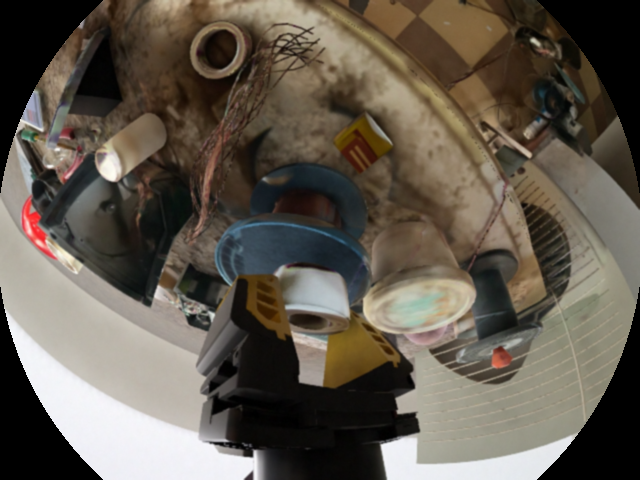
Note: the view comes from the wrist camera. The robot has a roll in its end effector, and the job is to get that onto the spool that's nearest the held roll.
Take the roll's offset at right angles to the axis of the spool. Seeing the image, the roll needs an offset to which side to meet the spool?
The left
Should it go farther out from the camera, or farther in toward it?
Farther out from the camera, 22 mm.
